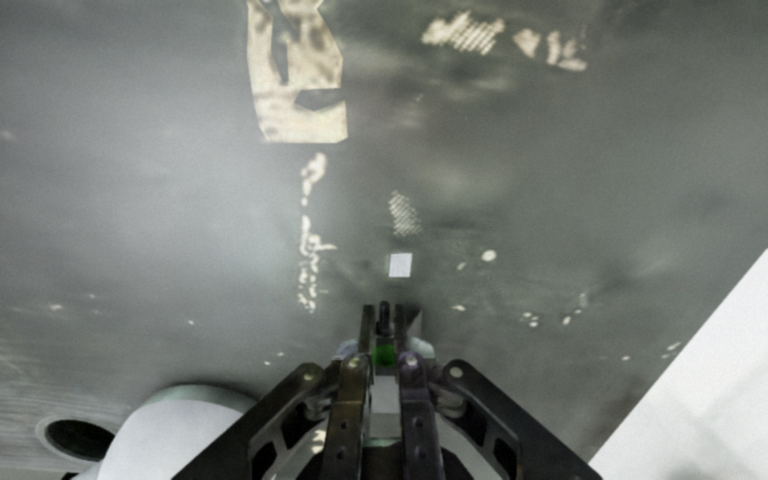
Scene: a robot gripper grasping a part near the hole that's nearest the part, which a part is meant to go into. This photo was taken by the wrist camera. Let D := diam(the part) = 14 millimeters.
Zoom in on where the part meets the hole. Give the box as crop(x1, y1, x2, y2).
crop(350, 280, 450, 380)
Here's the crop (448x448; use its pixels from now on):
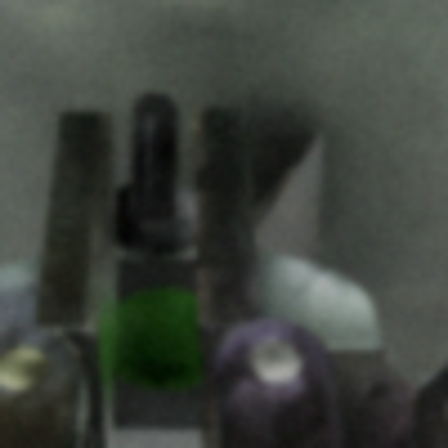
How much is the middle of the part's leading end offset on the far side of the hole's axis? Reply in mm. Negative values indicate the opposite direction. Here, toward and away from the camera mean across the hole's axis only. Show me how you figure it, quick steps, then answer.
Leading end at (152, 240), hole at (164, 337)
Gap along the axis ≈ 15.4 mm
Pushed straight in, it lands at (152, 324)
Its miss has a component of 12.8 px away from the camera
Scale that way ≈ 5.79 px/mm
Offset = 12.8 / 5.79 = 2.2 mm
Final answer: 2.2
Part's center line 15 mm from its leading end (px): (154, 146)
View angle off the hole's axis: 42°
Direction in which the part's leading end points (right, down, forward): [-0.02, 0.93, 0.37]
